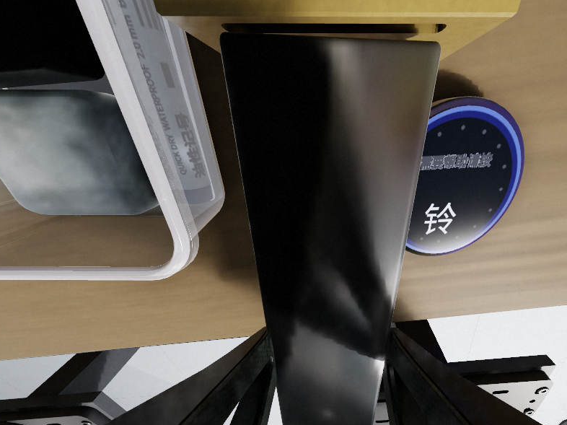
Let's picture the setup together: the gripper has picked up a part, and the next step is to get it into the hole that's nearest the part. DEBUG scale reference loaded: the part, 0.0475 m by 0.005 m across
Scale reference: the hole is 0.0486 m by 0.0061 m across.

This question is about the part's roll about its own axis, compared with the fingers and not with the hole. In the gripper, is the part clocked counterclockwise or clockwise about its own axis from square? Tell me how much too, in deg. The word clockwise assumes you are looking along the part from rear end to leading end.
1° clockwise

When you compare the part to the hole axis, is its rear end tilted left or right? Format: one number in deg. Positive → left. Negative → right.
1

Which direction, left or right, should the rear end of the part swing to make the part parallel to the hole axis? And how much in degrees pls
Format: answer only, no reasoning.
1° right

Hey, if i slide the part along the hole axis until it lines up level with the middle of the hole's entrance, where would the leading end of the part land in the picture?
[332, 23]

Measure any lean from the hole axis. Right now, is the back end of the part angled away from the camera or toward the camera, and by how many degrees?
Toward the camera, 4 degrees

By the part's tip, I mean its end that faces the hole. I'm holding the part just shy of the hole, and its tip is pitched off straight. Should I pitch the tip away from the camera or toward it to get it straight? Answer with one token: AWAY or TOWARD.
TOWARD

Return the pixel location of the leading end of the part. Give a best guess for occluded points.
[332, 38]

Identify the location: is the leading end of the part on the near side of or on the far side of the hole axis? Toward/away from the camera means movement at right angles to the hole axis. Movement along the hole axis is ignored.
near side

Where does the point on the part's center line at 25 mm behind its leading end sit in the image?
[330, 167]

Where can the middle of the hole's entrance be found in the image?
[334, 28]

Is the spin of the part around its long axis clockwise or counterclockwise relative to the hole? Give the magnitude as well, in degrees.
2° clockwise

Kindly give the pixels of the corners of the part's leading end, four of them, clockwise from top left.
[215, 28], [445, 38], [435, 47], [224, 38]

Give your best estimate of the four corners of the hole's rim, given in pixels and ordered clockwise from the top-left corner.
[217, 23], [449, 23], [438, 33], [229, 33]

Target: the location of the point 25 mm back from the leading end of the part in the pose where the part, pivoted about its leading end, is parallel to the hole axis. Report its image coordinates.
[333, 166]

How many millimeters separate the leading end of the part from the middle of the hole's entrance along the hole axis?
2 mm

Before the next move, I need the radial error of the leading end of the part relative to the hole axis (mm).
3
